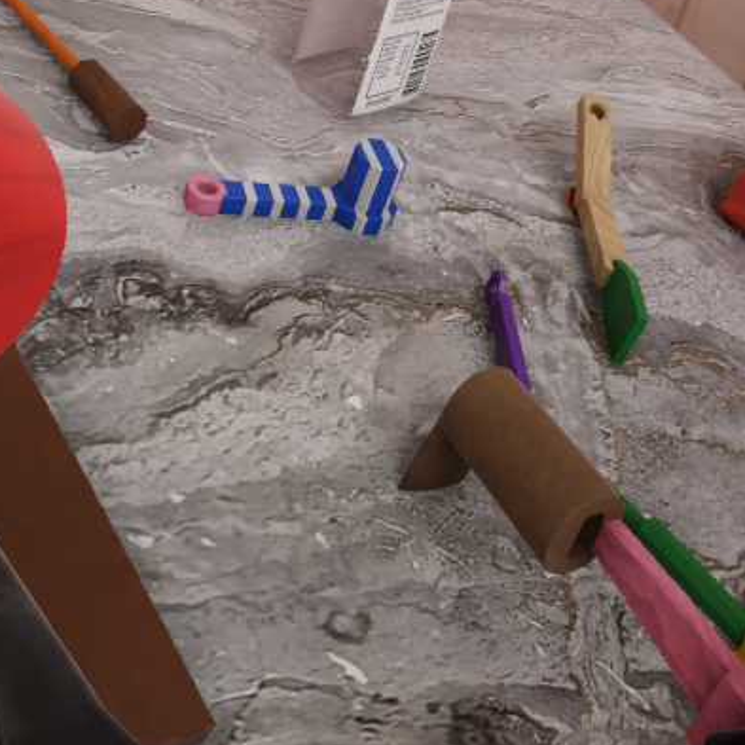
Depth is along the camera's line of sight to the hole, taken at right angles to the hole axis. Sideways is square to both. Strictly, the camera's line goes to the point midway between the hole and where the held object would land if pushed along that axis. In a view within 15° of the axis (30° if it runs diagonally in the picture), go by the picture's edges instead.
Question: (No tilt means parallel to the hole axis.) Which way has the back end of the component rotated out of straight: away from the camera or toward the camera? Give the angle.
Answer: Toward the camera, 2°
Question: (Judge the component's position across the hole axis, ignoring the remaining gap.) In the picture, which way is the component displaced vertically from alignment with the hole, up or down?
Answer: Up
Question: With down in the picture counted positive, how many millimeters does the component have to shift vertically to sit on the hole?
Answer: 4.2 mm
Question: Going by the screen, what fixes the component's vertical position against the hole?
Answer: Bring it lower
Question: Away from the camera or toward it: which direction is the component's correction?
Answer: Toward the camera.
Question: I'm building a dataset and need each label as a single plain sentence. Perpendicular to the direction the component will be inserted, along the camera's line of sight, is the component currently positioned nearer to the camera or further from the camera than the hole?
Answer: It is positioned further from the camera.
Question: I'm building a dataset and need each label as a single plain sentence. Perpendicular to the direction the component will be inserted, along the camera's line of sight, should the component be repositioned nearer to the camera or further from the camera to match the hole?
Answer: It should be repositioned nearer to the camera.
